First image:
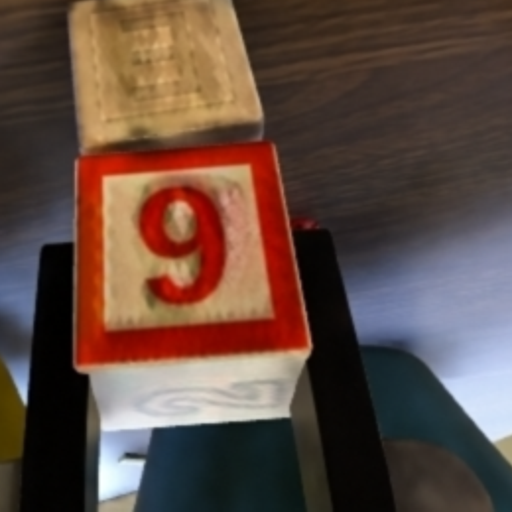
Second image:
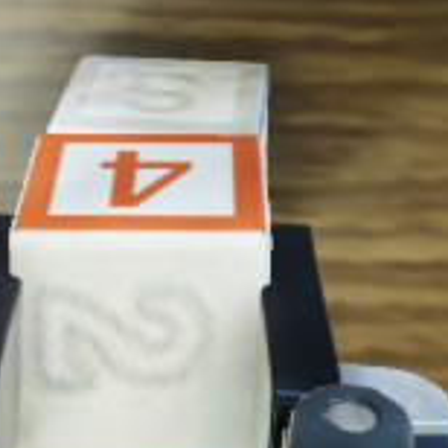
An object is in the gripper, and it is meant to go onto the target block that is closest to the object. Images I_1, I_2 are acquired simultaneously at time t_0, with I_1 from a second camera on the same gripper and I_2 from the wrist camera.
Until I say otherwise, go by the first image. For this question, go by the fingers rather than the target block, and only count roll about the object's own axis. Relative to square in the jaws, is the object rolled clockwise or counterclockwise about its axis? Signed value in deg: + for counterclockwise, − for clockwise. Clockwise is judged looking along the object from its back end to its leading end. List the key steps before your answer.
Across its leading end, its midline runs from (85, 199) to (269, 186)
Square in the fingers, that would run from (85, 198) to (269, 187)
So it's rolled about 2° counterclockwise
So: 2
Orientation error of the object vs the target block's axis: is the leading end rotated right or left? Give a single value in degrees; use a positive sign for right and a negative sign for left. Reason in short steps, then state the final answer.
Leading end at (177, 192)
20 mm back along its center line: (187, 322)
If it were straight, that would be at (199, 322)
The difference has a component of 12.0 px left
At about 6.95 px/mm, that's 12.0 / 6.95 = 1.7 mm
Its back end leans asin(1.7 / 20) = 5° that way, so its leading end points right
So: 5
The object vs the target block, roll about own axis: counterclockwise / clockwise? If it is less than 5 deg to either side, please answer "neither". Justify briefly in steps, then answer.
Across its leading end, its midline runs from (85, 199) to (269, 186)
Matched to the target block, that would run from (86, 199) to (269, 185)
So it's rolled about 0°
So: neither
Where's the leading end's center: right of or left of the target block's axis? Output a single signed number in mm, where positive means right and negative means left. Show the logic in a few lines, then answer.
Leading end at (177, 192), target block at (175, 178)
Gap along the axis ≈ 2.4 mm
Pushed straight on, it lands at (175, 179)
Its miss has a component of 0.8 px left
Scale that way ≈ 6.14 px/mm
Offset = 0.8 / 6.14 = 0.1 mm
So: -0.1
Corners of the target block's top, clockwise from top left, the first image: (76, 148), (266, 118), (259, 203), (97, 229)
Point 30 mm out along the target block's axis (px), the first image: (210, 379)
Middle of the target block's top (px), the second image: (150, 231)
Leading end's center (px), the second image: (148, 237)
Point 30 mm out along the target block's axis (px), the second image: (119, 339)
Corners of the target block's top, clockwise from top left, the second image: (43, 125), (259, 135), (255, 336), (45, 323)
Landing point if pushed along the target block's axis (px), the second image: (150, 229)
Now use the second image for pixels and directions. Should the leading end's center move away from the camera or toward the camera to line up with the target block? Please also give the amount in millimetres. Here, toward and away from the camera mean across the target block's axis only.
Away, 0.3 mm
